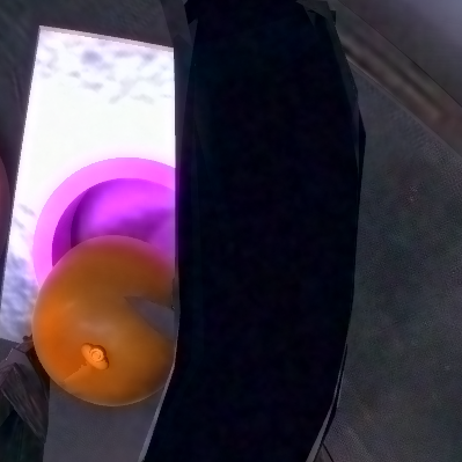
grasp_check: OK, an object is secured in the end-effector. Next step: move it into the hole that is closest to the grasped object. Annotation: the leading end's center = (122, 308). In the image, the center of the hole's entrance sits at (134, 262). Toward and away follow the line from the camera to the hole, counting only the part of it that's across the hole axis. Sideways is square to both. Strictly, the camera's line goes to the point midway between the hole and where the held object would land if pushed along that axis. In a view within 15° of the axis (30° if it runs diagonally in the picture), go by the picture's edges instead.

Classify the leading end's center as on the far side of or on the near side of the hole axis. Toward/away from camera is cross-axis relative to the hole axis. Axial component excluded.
far side
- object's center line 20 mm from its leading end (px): (107, 336)
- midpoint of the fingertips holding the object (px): (114, 302)
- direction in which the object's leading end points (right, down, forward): [0.25, -0.34, 0.91]
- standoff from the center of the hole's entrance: 0.4 mm
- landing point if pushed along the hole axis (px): (122, 308)
